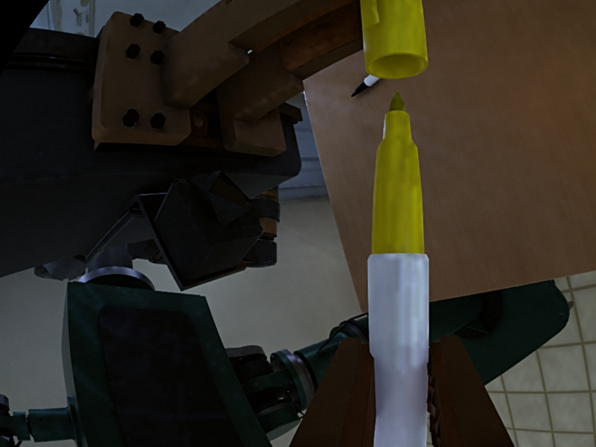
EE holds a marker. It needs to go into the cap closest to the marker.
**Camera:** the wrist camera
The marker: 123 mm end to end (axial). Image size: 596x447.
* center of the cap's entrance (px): x=396, y=66
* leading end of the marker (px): x=396, y=93
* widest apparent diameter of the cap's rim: 55 px
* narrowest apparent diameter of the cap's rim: 23 px
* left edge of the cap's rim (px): x=369, y=69
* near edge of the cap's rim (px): x=395, y=54
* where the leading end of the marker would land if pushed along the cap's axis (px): x=395, y=74
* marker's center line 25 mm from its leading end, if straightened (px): x=405, y=202

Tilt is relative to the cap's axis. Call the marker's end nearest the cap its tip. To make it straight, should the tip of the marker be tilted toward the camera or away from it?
The tip should be tilted 10° toward the camera.

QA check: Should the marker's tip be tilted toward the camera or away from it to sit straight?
The tip should be tilted 10° toward the camera.

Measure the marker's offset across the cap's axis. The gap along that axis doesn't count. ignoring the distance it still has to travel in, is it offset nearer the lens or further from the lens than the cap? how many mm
further from the lens, 4.3 mm

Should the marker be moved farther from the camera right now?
No
